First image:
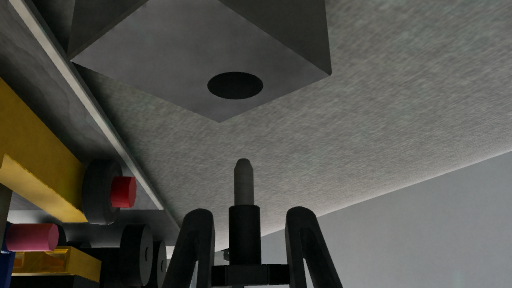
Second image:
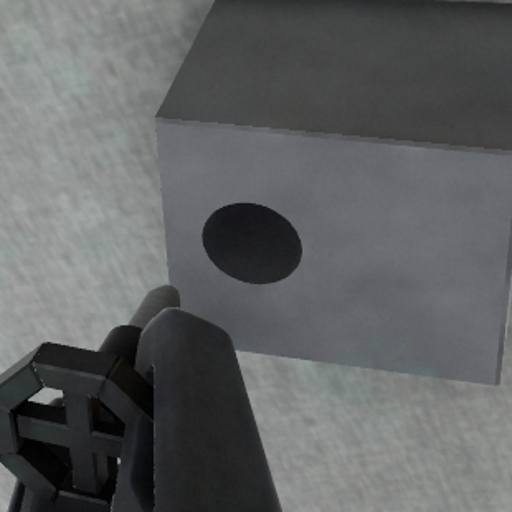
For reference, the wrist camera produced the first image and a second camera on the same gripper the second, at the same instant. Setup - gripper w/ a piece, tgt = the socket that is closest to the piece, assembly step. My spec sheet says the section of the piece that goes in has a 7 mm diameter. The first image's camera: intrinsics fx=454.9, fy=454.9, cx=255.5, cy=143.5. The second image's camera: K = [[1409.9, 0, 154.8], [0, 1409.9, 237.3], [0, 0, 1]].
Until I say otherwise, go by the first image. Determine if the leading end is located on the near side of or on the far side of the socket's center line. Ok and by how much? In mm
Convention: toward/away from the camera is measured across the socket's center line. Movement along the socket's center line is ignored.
6.9 mm to the far side

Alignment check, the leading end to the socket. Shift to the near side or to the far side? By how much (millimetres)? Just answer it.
6.9 mm to the near side

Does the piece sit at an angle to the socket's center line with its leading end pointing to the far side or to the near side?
near side

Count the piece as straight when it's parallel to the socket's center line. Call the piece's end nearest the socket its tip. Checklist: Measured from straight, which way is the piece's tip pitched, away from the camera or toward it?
The tip is pitched 6° toward the camera.

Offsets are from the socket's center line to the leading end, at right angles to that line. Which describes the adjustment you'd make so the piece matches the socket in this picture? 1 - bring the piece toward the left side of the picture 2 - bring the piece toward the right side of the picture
1

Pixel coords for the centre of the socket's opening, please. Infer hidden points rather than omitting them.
x=235, y=86

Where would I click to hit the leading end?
x=243, y=159

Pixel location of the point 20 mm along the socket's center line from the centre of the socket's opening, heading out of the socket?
x=236, y=168

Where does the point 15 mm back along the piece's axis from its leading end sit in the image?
x=244, y=224

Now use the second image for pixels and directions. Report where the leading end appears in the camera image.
x=169, y=292

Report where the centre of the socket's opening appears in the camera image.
x=251, y=244

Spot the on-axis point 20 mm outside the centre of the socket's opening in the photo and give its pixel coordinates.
x=212, y=349

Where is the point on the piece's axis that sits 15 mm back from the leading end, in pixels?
x=122, y=371

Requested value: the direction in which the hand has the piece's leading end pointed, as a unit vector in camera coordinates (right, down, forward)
[0.35, -0.54, 0.77]

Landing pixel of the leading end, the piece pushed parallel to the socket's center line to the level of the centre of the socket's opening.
x=202, y=216

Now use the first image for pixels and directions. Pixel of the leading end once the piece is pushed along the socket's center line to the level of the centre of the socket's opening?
x=242, y=100
